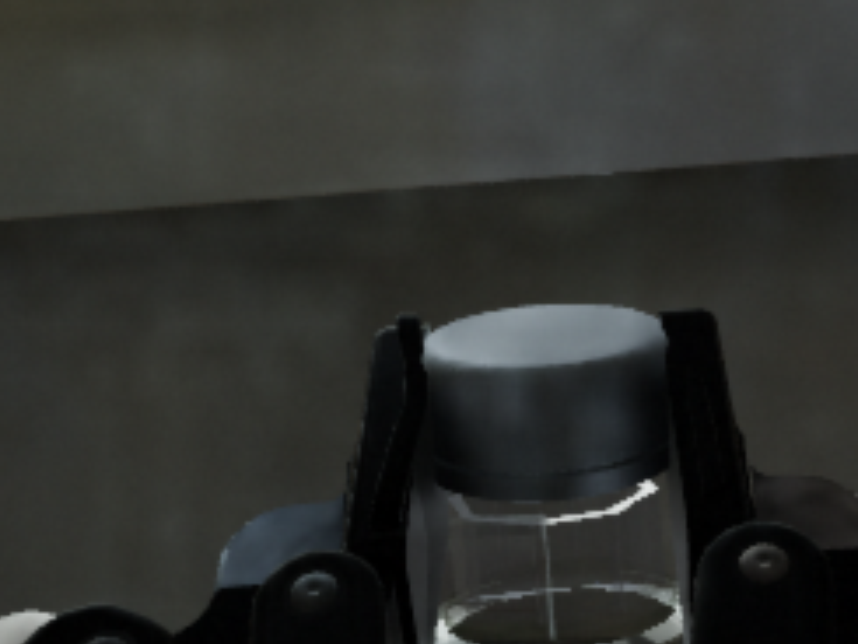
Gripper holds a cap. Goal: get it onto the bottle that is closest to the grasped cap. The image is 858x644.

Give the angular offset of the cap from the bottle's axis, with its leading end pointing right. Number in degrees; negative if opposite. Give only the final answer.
-1

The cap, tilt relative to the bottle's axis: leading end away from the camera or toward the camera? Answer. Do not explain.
away

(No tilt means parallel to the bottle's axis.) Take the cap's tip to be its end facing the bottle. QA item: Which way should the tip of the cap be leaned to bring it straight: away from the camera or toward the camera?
The tip should be leaned 4° toward the camera.
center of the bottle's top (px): (552, 493)
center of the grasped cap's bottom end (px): (552, 456)
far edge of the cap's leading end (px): (548, 417)
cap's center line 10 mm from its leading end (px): (546, 368)
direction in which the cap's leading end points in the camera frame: [0.06, 1.00, 0.07]
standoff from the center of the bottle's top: 3.1 mm
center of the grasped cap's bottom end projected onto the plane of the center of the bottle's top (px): (554, 484)
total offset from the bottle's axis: 3.5 mm
